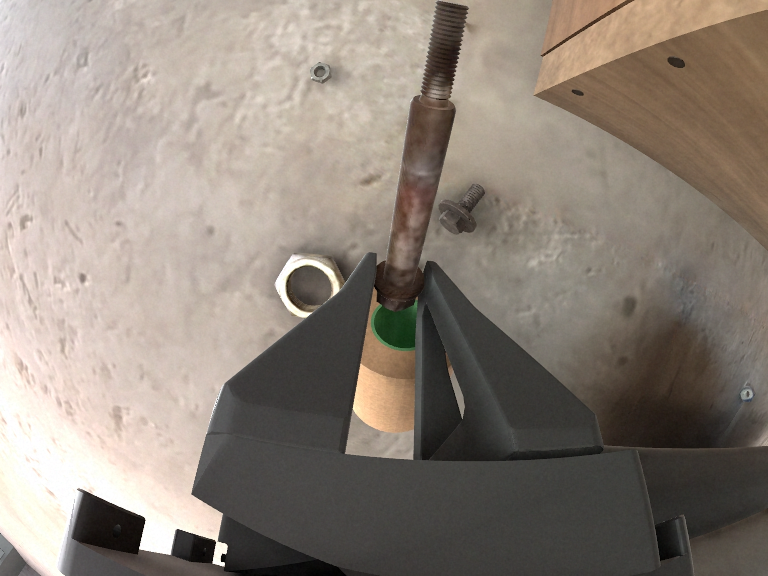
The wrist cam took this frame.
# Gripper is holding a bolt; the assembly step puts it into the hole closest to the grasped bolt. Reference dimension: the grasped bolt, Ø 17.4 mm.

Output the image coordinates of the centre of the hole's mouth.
[404, 322]
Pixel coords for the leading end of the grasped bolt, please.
[395, 296]
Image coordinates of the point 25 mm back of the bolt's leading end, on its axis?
[405, 244]
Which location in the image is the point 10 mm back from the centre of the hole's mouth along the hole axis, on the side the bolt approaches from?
[406, 306]
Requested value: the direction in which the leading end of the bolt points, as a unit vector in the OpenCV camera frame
[-0.10, 0.63, 0.77]
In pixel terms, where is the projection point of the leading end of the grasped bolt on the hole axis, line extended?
[407, 298]
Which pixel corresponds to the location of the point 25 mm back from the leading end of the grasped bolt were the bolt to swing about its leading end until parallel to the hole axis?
[400, 241]
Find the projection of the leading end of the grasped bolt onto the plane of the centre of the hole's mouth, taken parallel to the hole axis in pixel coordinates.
[392, 320]
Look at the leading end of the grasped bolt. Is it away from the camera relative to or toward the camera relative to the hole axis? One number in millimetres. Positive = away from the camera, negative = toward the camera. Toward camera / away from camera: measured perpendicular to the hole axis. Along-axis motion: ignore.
0.5
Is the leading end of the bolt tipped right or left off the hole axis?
left
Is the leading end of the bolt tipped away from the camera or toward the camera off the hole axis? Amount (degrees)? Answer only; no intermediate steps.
1 degree away
